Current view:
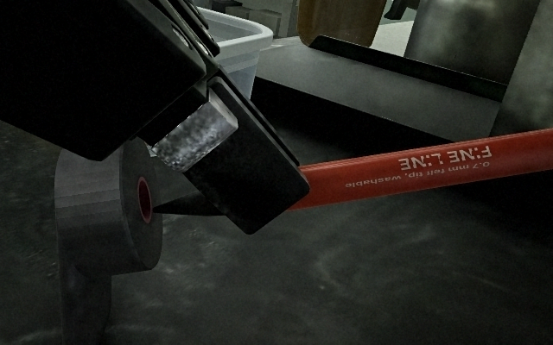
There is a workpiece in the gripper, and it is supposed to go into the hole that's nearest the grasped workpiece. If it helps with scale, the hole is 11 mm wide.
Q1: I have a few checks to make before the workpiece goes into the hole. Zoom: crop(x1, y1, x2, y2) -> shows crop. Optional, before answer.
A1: crop(90, 150, 200, 260)
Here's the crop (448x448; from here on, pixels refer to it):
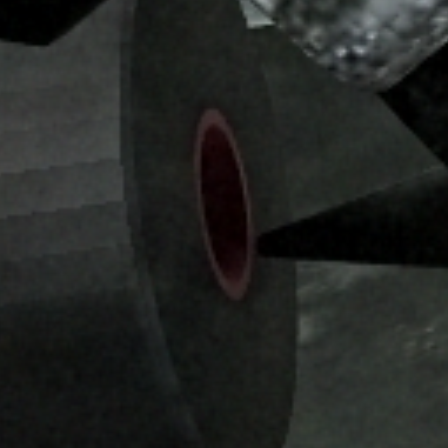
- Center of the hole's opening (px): (225, 203)
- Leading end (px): (255, 247)
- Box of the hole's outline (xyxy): [200, 124, 247, 283]
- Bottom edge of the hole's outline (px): (235, 283)
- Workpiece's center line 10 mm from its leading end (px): (403, 224)
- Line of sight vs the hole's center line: 75°
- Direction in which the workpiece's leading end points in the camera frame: [-0.99, 0.15, -0.07]
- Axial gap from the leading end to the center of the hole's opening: 2.0 mm
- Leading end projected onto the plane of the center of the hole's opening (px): (226, 251)
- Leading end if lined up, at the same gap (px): (253, 199)
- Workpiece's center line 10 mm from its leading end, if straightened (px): (402, 225)
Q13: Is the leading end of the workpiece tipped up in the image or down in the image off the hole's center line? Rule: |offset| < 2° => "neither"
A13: neither
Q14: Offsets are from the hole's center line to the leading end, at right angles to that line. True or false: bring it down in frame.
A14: False
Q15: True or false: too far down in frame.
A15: True
